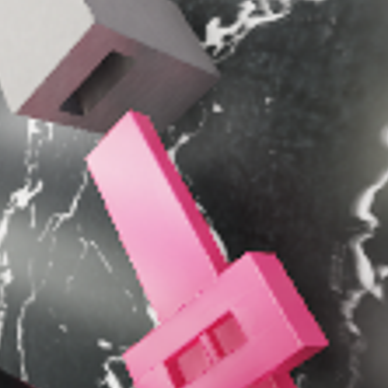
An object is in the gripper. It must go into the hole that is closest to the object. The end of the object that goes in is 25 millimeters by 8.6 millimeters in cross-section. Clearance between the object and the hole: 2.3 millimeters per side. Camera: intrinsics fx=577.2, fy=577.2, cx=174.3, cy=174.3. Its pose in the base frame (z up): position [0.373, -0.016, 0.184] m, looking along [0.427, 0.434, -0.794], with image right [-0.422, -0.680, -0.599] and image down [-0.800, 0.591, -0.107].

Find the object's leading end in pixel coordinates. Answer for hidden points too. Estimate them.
(115, 137)
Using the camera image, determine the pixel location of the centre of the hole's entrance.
(97, 85)
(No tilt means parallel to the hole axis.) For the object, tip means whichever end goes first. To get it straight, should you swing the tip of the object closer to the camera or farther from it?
closer
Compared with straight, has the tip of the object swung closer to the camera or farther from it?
farther
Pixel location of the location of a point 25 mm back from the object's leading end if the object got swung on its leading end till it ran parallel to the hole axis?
(145, 197)
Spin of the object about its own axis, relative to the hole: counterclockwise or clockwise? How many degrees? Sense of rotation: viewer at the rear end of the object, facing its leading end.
counterclockwise, 1°
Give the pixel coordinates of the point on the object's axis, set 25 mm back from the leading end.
(144, 194)
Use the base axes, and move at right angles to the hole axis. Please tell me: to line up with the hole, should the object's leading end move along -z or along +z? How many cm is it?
+z, 0.67 cm
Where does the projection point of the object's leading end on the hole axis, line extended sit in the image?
(114, 120)
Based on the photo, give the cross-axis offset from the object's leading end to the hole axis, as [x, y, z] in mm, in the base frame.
[0.0, -7.0, 6.7]
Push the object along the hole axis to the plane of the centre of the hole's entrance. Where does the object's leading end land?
(98, 103)
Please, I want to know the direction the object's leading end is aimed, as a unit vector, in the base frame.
[1.00, 0.05, -0.07]
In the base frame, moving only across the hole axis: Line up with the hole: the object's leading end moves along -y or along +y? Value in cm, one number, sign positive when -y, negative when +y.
0.70
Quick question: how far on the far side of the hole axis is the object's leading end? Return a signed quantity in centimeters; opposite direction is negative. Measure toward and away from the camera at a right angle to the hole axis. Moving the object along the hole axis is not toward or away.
0.94
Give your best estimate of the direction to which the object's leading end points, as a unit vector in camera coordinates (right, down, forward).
[-0.41, -0.76, 0.50]
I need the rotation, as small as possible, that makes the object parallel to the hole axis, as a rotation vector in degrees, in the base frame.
[0, -4, -3]
